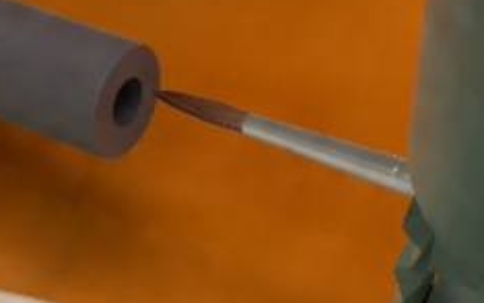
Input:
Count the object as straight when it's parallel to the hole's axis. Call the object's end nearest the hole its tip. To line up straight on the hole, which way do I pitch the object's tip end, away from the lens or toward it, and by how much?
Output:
Away from the lens, 2°
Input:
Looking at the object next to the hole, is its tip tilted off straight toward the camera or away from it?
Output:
Its tip is tilted off toward the camera.
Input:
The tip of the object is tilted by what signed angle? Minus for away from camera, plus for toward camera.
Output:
+2°
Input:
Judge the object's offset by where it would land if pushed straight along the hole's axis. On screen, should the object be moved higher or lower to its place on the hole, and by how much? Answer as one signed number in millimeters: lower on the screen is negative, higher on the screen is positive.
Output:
-3.2 mm
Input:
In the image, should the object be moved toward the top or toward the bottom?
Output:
Bottom
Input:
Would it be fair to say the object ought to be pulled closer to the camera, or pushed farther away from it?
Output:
pulled
